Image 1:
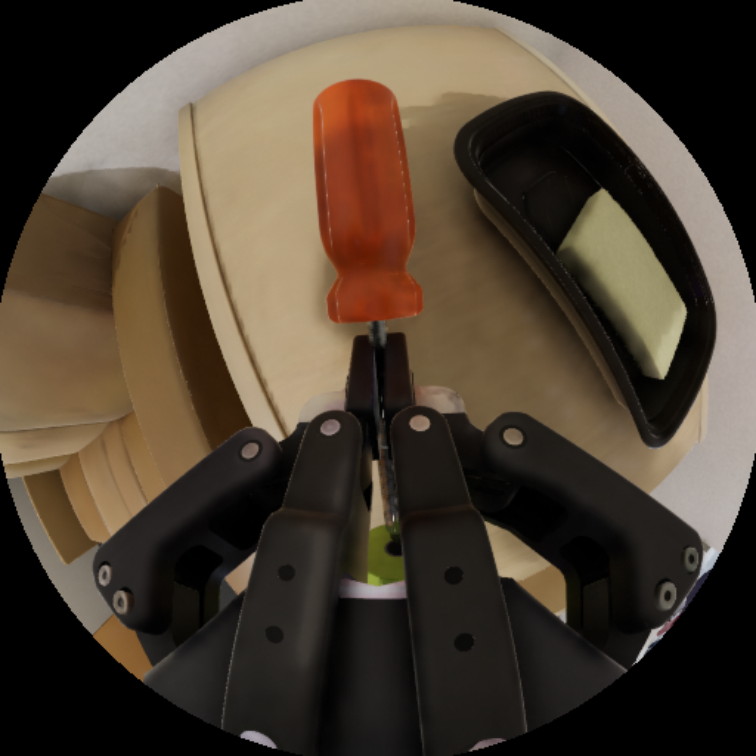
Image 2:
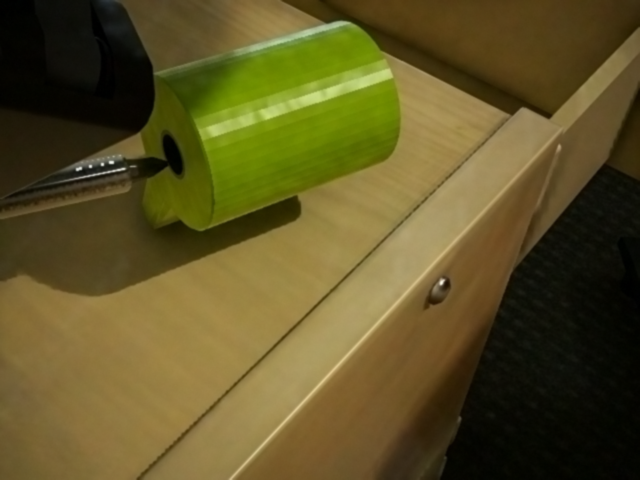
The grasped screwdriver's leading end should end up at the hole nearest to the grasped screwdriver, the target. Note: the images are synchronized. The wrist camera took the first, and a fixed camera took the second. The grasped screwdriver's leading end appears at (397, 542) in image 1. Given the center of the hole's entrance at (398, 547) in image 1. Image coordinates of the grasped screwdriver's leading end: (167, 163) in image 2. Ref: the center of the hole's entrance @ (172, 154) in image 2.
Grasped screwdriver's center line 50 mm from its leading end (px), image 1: (390, 462)
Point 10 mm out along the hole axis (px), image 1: (397, 533)
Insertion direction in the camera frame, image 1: [0.08, 0.99, 0.13]
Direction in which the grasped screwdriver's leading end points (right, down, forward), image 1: [0.10, 0.95, 0.29]
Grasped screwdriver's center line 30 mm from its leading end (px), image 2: (56, 186)
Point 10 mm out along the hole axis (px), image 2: (137, 166)
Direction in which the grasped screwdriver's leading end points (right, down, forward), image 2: [0.80, -0.23, 0.56]
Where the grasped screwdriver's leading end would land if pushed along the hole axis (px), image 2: (173, 161)
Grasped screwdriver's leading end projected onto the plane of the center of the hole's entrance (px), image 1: (397, 544)
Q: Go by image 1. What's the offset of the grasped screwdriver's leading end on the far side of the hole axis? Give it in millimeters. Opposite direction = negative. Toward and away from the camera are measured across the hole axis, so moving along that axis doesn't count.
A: +2.2
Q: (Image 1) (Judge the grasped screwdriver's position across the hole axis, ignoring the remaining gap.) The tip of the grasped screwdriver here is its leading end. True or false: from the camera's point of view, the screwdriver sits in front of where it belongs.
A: False
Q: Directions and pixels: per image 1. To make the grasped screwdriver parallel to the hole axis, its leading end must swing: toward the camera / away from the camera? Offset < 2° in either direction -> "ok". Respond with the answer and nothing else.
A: Toward
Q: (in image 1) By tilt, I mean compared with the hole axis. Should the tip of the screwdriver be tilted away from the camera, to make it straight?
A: No
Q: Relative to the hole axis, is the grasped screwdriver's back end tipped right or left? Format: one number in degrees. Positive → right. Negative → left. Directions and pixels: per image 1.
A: -1
